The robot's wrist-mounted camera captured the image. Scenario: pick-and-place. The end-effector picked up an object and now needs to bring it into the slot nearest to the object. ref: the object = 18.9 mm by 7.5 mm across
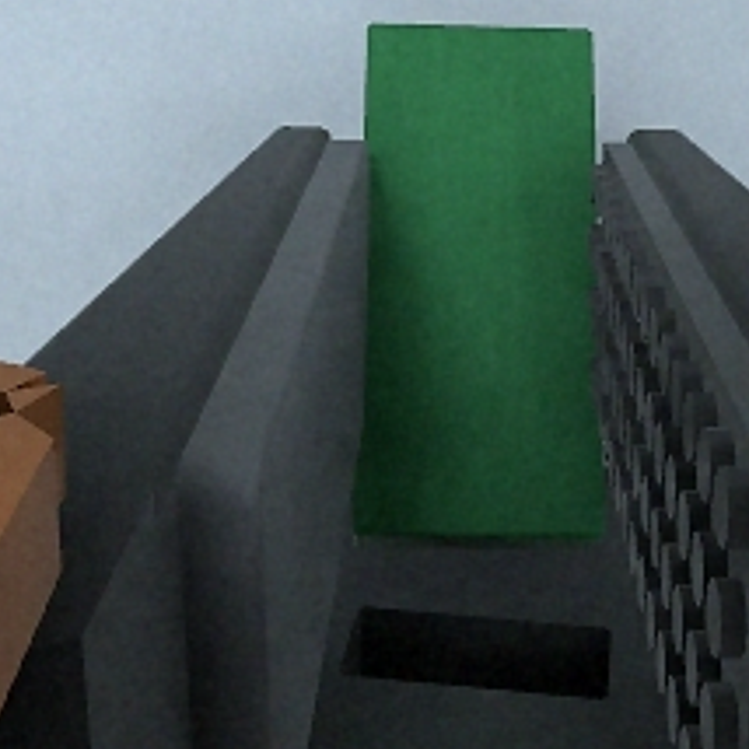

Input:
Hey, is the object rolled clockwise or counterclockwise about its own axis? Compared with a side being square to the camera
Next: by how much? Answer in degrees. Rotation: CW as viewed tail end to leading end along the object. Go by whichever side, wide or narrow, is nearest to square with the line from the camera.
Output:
counterclockwise, 3°
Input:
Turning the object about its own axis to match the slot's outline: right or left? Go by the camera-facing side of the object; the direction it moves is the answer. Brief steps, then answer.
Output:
Across its leading end, its midline runs from (353, 542) to (599, 544)
Matched to the slot, that would run from (355, 544) to (600, 541)
So it's rolled about 10° right
So: left
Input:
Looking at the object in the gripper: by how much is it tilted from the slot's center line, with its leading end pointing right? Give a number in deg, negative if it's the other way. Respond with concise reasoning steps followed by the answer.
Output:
Leading end at (477, 543)
30 mm back along its center line: (478, 179)
If it were straight, that would be at (482, 174)
The difference has a component of 4.7 px left
At about 13.24 px/mm, that's 4.7 / 13.24 = 0.4 mm
Its tail end leans asin(0.4 / 30) = 1° that way, so its leading end points right
So: +1
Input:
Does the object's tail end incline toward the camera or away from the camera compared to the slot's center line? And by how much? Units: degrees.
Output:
away, 42°
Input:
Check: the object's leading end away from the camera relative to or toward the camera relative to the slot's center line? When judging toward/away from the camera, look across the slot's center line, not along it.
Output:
away
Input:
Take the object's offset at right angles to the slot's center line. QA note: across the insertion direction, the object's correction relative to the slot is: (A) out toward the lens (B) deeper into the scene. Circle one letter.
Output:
A
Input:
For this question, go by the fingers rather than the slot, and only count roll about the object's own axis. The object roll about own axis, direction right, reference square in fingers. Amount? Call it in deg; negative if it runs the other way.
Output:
+2
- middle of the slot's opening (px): (478, 651)
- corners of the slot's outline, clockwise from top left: (359, 605), (612, 628), (607, 700), (336, 674)
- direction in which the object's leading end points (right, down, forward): [0.00, 0.95, -0.30]
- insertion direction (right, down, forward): [-0.01, 0.91, 0.41]
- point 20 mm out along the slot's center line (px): (481, 416)
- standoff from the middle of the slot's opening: 5.5 mm
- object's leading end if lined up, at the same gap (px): (478, 590)
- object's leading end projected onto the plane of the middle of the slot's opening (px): (476, 601)
